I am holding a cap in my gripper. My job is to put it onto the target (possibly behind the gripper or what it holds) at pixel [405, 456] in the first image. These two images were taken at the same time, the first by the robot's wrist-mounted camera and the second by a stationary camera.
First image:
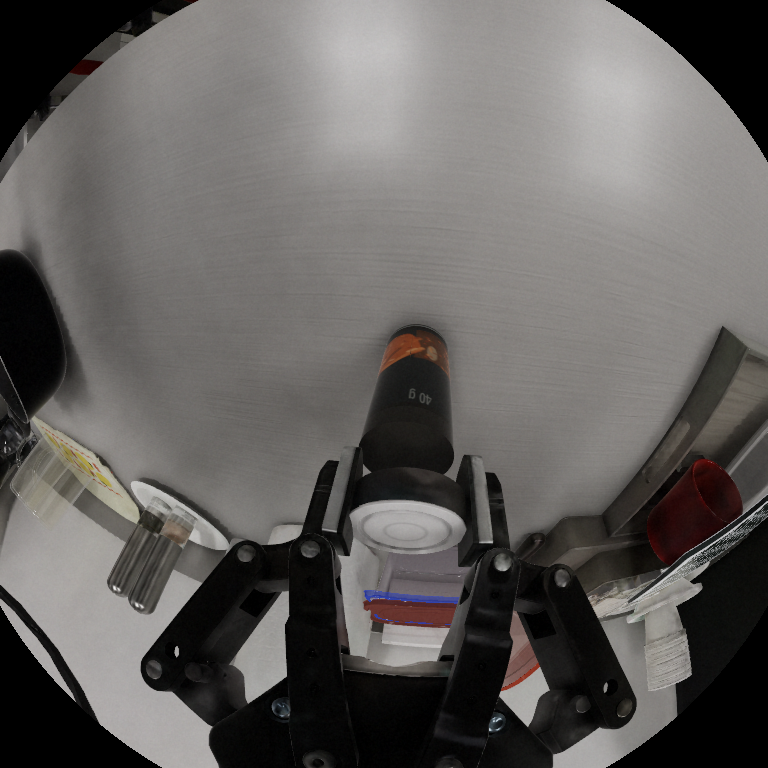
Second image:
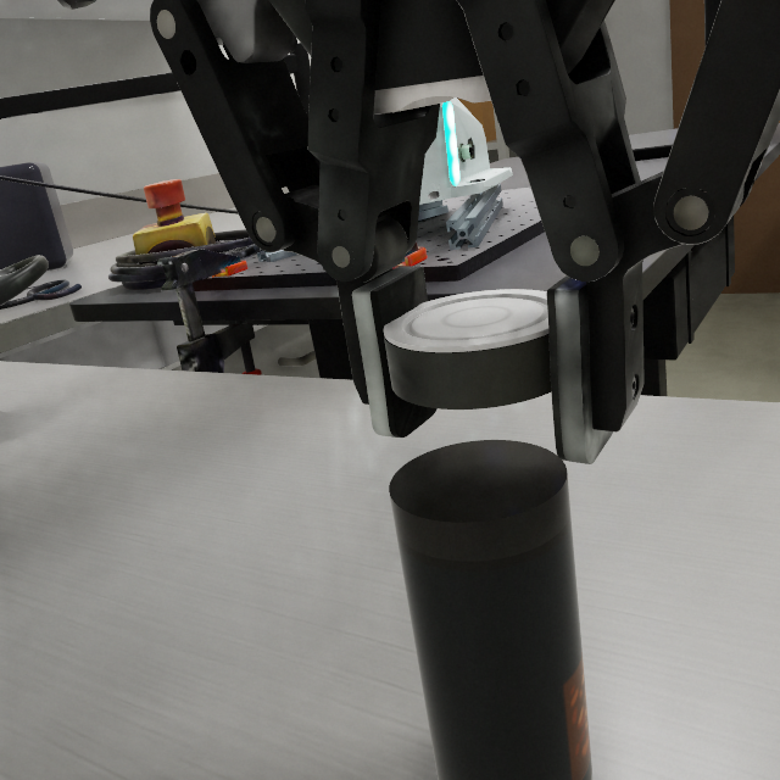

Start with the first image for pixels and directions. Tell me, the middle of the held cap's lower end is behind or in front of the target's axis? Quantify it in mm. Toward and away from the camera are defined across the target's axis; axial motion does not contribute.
4 mm in front
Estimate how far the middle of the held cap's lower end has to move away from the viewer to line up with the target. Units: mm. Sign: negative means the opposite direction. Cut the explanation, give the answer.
4
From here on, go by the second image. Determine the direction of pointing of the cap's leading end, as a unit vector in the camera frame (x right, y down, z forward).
[0.15, 0.92, 0.35]
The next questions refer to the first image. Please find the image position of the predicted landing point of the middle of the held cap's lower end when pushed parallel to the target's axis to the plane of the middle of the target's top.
(413, 451)
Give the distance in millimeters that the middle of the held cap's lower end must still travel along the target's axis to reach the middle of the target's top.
24 mm
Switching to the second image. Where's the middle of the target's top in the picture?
(476, 476)
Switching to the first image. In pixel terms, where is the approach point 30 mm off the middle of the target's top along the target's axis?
(398, 519)
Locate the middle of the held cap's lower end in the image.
(408, 501)
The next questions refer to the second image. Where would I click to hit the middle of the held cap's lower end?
(483, 372)
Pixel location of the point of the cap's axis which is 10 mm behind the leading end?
(478, 328)
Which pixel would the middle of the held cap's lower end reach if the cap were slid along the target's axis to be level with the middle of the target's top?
(495, 470)
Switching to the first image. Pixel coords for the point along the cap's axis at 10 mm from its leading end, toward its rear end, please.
(406, 525)
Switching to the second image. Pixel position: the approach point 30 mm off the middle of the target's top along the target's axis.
(460, 351)
